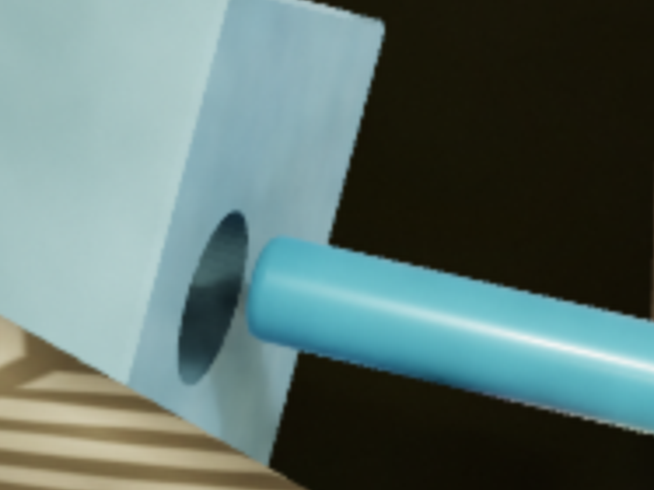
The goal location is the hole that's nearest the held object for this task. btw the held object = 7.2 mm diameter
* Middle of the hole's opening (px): (213, 298)
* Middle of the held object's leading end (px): (256, 284)
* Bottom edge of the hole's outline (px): (187, 386)
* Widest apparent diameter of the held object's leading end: 108 px
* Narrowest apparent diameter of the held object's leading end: 21 px
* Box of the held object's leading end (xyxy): [239, 231, 272, 337]
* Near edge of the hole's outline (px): (188, 291)
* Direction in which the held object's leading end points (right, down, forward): [-0.97, -0.23, 0.08]
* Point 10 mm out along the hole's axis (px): (353, 339)
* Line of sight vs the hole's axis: 74°
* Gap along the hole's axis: 2.9 mm
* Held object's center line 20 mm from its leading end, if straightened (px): (540, 367)
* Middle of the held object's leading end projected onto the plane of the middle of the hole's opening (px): (215, 272)
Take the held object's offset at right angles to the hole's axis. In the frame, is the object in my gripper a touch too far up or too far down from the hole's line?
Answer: up
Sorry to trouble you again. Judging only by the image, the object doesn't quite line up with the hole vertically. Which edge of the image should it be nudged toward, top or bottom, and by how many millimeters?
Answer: Bottom, 1.7 mm
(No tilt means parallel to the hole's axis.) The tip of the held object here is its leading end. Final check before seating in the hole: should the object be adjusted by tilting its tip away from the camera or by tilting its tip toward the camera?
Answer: It should be adjusted by tilting its tip 4° away from the camera.
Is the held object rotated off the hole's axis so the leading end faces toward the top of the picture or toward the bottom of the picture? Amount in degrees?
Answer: Down, 3°
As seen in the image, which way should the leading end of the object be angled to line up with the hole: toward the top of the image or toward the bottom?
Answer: top
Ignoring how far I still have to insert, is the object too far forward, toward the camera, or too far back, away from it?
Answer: It's too far forward.
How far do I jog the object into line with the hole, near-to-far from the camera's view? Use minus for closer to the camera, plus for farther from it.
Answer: +1.3 mm
